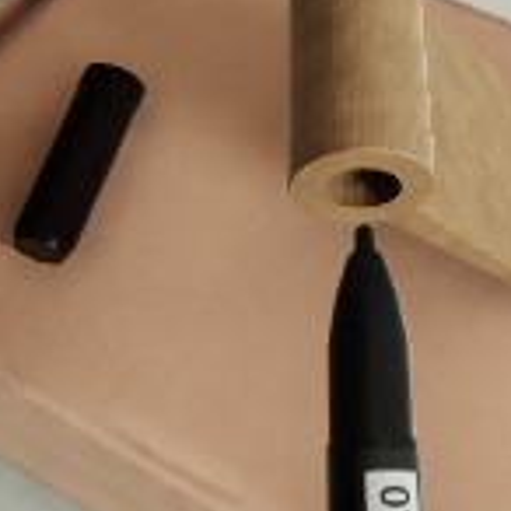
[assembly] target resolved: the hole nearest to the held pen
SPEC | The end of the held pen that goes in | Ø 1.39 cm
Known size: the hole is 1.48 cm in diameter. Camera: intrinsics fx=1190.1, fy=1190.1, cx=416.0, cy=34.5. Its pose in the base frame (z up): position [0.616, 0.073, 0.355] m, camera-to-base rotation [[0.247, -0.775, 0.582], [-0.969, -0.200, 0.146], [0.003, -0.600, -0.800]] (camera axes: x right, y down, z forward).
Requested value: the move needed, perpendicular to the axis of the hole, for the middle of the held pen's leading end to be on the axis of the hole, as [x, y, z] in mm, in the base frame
[0.0, 0.2, -7.8]

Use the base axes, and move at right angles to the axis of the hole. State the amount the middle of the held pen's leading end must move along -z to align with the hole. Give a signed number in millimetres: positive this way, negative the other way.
7.8

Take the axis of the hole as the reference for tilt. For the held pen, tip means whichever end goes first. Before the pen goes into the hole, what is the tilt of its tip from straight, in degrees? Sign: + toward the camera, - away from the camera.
+8°

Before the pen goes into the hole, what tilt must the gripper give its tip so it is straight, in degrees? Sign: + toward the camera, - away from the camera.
-8°

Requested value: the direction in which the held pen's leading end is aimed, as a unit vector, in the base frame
[0.94, 0.30, 0.14]

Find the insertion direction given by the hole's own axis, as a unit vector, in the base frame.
[0.95, 0.31, 0.00]

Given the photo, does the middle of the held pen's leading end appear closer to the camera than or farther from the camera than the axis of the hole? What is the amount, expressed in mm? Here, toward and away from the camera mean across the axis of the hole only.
closer, 7.8 mm
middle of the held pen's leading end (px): (363, 221)
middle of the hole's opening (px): (362, 188)
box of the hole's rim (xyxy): [322, 168, 402, 208]
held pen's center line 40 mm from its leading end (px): (372, 459)
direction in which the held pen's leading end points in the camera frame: [-0.06, -0.88, 0.48]
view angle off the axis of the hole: 60°
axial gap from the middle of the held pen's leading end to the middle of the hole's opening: 11.0 mm
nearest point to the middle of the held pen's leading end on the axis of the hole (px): (364, 241)
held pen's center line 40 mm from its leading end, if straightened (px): (372, 450)
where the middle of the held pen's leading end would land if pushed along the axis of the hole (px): (361, 167)
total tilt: 8°
